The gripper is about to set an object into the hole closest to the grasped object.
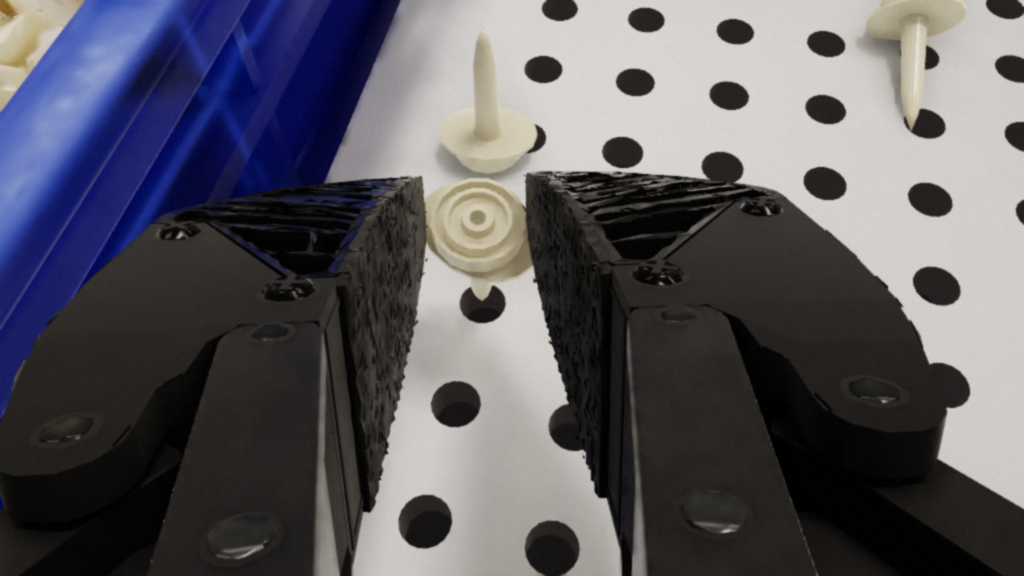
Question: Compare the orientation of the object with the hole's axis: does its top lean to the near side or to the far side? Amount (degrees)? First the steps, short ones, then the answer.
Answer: If it were straight, the object would be seen about 30° from end-on
It's seen about 22° from end-on
Its top leans 30 - 22 = 8° to the near side, so its bottom points to the far side
Answer: near side, 8°
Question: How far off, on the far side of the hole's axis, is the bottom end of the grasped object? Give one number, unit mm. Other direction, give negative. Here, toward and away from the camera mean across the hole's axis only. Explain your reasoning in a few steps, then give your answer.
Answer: Bottom at (482, 300), hole at (482, 302)
Gap along the axis ≈ 0.8 mm
Pushed straight in, it lands at (482, 302)
Its miss has a component of 0.4 px to the far side
Scale that way ≈ 3.92 px/mm
Offset = 0.4 / 3.92 = 0.1 mm
Answer: 0.1
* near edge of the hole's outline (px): (484, 323)
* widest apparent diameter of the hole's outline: 46 px
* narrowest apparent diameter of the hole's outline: 40 px
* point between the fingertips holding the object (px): (475, 204)
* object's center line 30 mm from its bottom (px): (478, 239)
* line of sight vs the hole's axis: 30°
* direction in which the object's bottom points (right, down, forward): [-0.01, 0.40, 0.92]
